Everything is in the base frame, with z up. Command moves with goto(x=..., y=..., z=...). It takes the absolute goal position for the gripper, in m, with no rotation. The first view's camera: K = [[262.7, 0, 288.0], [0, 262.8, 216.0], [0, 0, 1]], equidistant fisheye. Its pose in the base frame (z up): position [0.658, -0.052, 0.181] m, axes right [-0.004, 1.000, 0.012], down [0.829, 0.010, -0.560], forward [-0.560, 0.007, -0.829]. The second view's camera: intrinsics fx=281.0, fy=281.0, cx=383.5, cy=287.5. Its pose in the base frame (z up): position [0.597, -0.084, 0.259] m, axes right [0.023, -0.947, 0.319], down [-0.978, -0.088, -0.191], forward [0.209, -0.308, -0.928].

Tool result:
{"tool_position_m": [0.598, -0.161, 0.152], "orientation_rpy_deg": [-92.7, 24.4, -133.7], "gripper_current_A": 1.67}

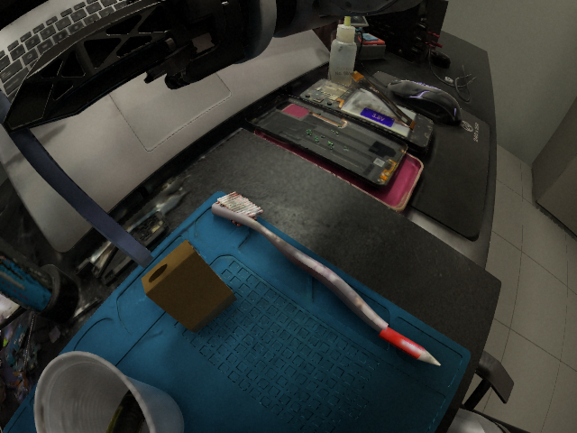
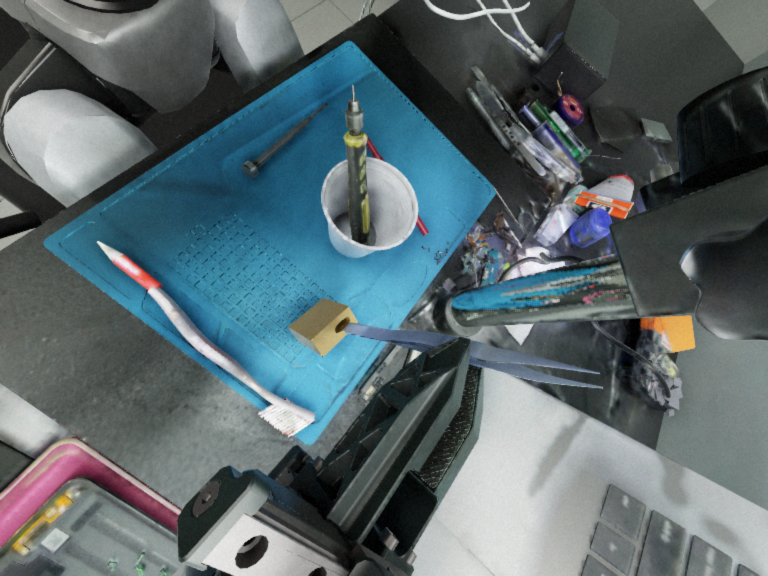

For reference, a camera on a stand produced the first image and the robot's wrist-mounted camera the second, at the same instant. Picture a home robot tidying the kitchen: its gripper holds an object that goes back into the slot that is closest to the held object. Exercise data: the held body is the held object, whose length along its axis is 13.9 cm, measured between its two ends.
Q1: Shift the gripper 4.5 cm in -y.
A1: goto(x=0.598, y=-0.206, z=0.152)

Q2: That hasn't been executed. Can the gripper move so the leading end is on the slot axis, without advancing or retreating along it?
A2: goto(x=0.597, y=-0.163, z=0.151)
